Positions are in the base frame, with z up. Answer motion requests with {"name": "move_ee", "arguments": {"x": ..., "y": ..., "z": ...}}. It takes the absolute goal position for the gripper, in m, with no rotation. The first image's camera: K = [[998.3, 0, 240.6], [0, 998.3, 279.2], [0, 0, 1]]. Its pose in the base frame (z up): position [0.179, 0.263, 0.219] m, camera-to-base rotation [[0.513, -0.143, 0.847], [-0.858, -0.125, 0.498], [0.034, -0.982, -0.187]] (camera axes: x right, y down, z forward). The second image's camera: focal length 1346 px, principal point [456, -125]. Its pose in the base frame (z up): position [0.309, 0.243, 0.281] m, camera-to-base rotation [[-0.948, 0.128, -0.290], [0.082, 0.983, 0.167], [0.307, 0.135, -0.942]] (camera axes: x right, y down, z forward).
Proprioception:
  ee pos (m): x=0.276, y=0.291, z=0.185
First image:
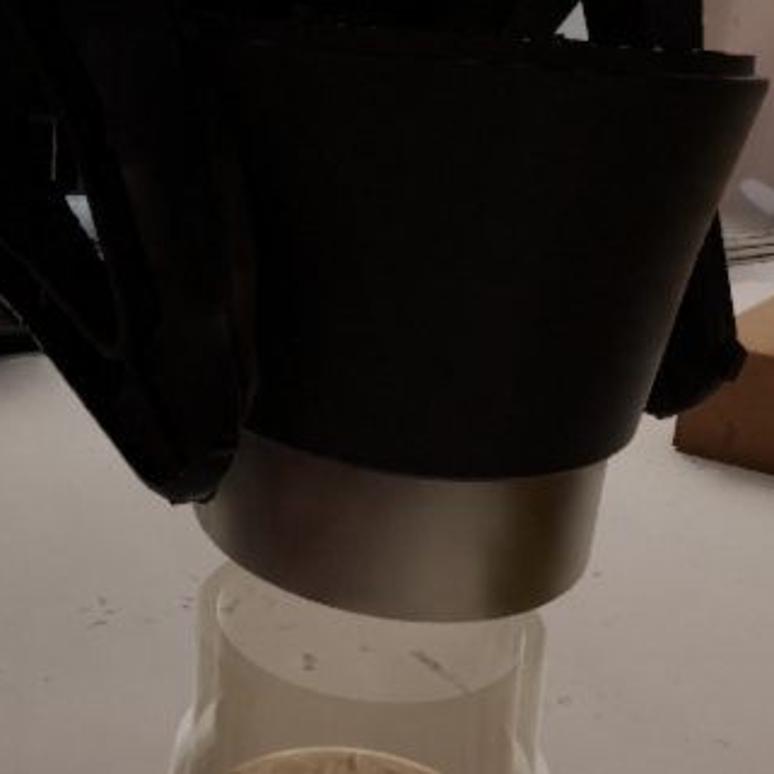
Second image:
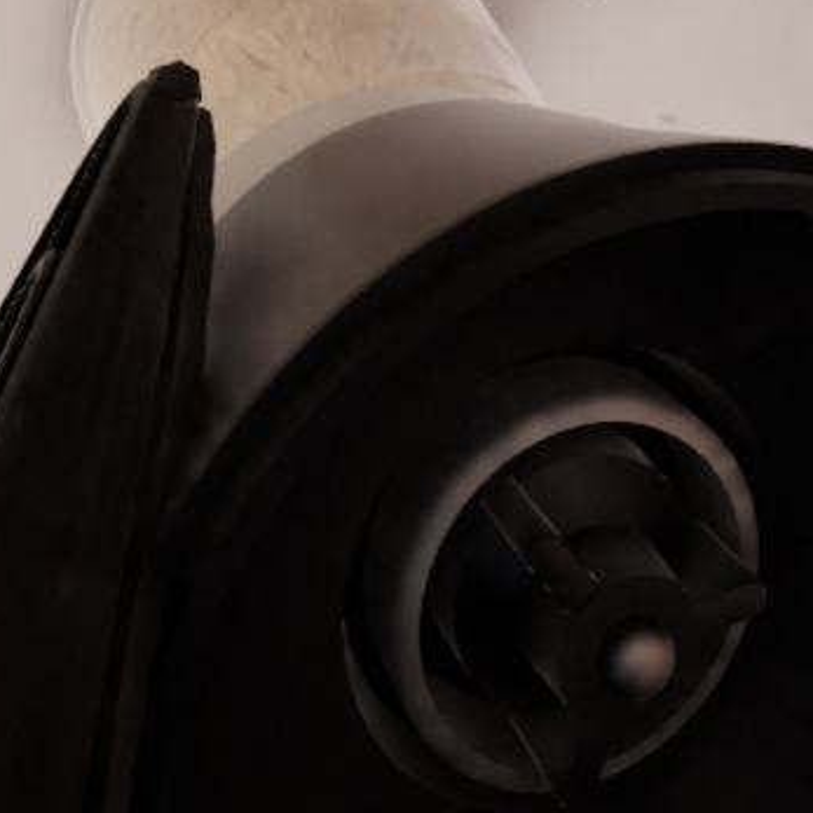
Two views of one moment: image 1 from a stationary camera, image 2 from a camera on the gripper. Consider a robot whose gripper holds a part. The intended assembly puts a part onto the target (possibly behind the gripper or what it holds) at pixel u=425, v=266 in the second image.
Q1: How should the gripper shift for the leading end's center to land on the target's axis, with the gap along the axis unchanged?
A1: {"name": "move_ee", "arguments": {"x": 0.269, "y": 0.290, "z": 0.185}}
